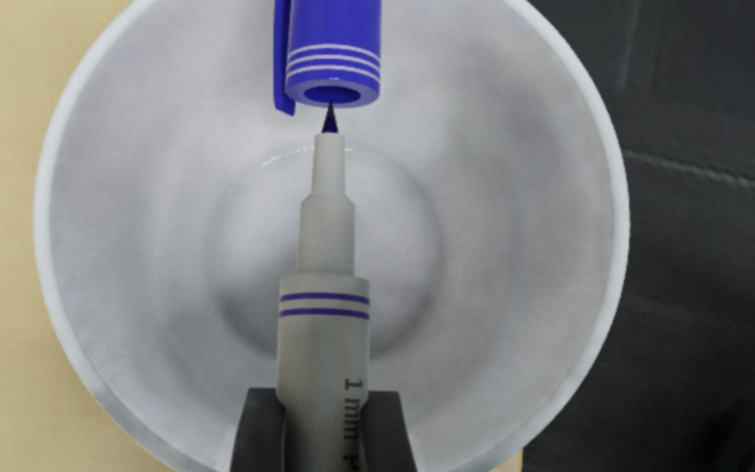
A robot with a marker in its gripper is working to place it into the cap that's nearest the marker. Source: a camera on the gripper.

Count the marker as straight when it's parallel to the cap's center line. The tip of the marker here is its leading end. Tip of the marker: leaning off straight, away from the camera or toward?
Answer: Away
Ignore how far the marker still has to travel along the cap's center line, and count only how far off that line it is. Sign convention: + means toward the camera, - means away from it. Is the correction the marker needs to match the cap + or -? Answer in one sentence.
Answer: The correction is -.
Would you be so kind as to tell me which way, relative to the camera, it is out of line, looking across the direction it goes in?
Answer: Toward the camera
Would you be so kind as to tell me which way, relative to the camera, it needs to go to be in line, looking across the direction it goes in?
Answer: Away from the camera
